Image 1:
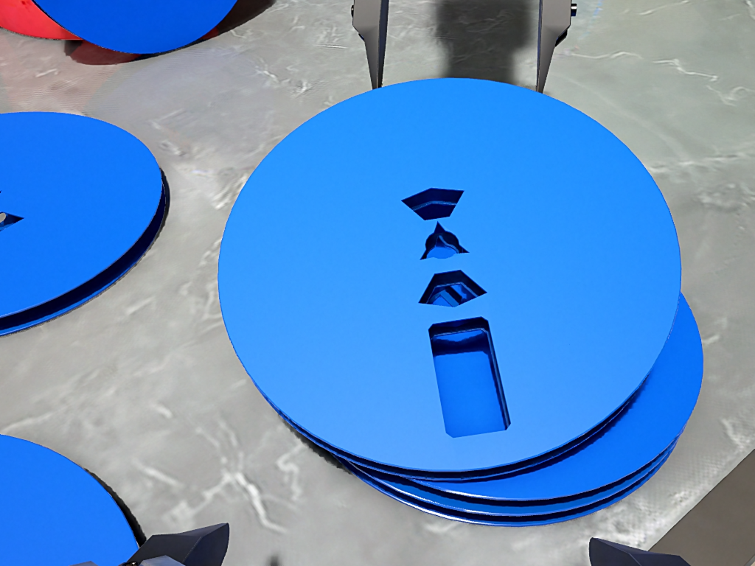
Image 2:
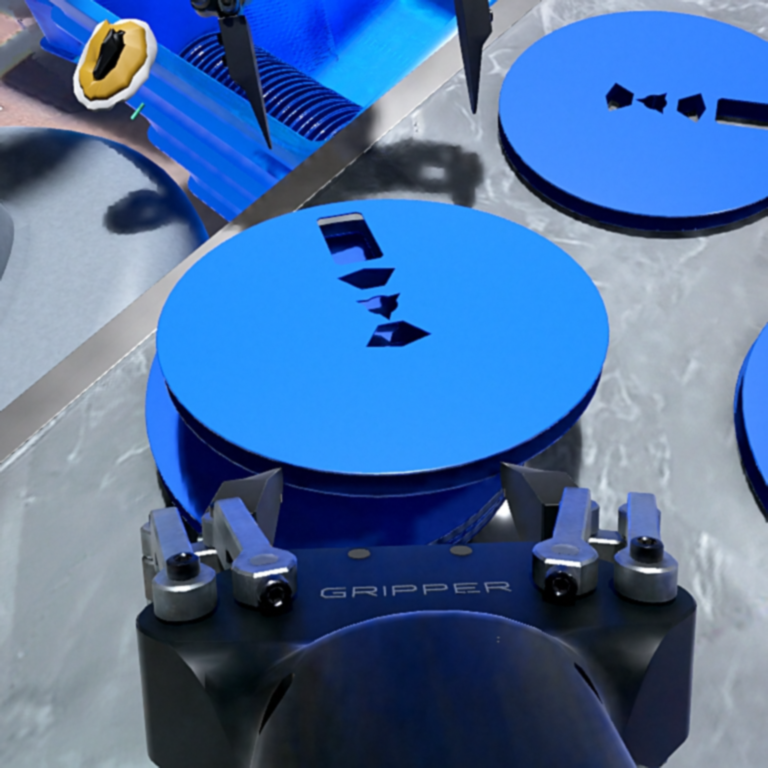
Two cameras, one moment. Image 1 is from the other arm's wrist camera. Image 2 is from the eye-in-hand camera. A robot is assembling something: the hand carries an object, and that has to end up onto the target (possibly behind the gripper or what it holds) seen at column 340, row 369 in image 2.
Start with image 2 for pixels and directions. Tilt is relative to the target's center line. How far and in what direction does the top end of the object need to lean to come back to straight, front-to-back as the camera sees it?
16° toward the camera

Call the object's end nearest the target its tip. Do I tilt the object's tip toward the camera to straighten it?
No.

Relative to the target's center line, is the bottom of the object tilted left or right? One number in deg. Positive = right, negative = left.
-6

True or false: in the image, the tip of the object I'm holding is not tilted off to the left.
False

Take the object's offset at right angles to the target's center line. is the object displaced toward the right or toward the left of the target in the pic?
toward the right

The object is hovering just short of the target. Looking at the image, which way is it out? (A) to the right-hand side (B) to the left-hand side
A
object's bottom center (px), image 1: [442, 260]
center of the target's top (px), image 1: [487, 311]
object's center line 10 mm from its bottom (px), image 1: [442, 246]
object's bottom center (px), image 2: [382, 327]
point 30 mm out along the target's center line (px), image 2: [330, 331]
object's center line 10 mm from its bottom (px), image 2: [381, 307]
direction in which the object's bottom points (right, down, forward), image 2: [0.02, 0.74, 0.67]
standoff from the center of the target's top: 27.8 mm
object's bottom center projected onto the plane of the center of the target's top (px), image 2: [387, 363]
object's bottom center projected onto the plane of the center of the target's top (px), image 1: [437, 308]
